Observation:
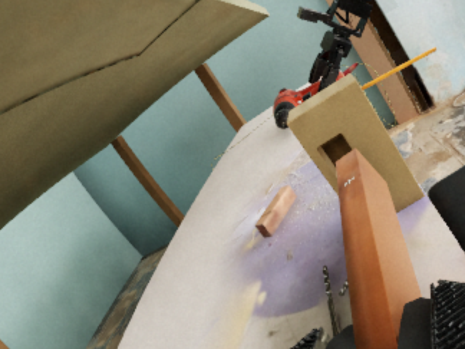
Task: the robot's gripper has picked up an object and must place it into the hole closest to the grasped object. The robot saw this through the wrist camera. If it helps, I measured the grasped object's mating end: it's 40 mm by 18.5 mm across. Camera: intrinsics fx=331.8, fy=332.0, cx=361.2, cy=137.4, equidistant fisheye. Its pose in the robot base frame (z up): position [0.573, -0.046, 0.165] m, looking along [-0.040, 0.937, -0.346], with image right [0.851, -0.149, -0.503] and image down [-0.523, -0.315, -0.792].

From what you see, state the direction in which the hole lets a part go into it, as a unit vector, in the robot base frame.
[0.01, 1.00, 0.00]
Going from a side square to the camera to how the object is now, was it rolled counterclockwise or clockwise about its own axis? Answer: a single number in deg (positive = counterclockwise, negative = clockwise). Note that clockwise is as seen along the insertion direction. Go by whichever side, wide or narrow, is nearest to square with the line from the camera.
26
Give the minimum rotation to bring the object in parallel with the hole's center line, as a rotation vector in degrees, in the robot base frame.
[-6, 0, 6]
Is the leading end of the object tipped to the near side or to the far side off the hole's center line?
near side
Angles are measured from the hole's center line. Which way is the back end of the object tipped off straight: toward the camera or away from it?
The back end is tipped away from the camera.
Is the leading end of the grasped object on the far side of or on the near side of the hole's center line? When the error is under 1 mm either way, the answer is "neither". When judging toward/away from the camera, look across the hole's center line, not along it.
far side
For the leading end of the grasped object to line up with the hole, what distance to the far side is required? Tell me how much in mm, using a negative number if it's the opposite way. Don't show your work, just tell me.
-3.0
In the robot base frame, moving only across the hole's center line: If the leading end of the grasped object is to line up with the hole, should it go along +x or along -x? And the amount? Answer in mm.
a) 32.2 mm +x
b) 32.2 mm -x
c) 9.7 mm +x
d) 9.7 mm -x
d
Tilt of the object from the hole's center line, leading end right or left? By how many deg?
4 degrees right
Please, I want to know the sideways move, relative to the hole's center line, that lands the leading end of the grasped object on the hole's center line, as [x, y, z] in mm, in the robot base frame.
[-9.7, 0.1, 5.9]
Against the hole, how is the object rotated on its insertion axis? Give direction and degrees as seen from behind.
Anticlockwise 7°
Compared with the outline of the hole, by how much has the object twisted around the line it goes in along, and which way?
Anticlockwise, 7°.
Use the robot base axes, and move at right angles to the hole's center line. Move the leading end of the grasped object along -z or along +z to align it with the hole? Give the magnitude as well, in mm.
5.9 mm +z
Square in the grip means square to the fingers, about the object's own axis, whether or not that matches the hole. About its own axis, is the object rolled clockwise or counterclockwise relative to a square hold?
counterclockwise
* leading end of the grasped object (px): (361, 173)
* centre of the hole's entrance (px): (343, 162)
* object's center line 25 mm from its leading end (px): (366, 193)
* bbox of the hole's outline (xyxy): [315, 132, 370, 190]
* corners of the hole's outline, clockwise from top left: (315, 148), (341, 132), (370, 176), (346, 190)
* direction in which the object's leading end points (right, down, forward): [-0.11, -0.45, 0.89]
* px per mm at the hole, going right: 1.3
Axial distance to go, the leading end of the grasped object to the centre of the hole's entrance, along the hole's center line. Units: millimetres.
Unclear at this size: probably 13 to 40 mm. A closer look would help.
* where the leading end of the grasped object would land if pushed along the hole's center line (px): (358, 162)
